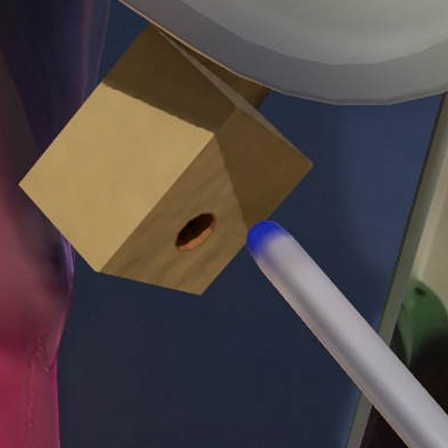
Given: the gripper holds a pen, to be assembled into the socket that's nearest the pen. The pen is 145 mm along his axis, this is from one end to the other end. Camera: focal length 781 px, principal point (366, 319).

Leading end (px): (257, 230)
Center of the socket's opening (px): (195, 232)
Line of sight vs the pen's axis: 64.3 degrees
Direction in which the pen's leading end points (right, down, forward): [-0.63, -0.73, 0.27]
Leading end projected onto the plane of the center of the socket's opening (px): (228, 201)
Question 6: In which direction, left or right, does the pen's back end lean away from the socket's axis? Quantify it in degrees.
4.0 degrees left
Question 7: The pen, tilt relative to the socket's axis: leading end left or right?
Right
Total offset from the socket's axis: 0.009 m
